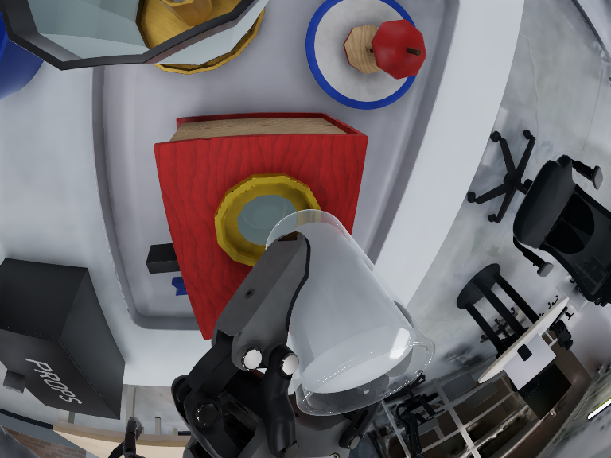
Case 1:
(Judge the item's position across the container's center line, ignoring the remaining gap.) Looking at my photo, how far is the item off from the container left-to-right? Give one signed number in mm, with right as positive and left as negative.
+16.3 mm
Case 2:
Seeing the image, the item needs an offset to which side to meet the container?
The left
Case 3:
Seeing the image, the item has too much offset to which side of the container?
The right
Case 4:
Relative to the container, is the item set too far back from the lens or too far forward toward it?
Too far back from the lens, 16.4 mm.
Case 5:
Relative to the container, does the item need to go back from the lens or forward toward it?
Forward toward the lens, 16.4 mm.
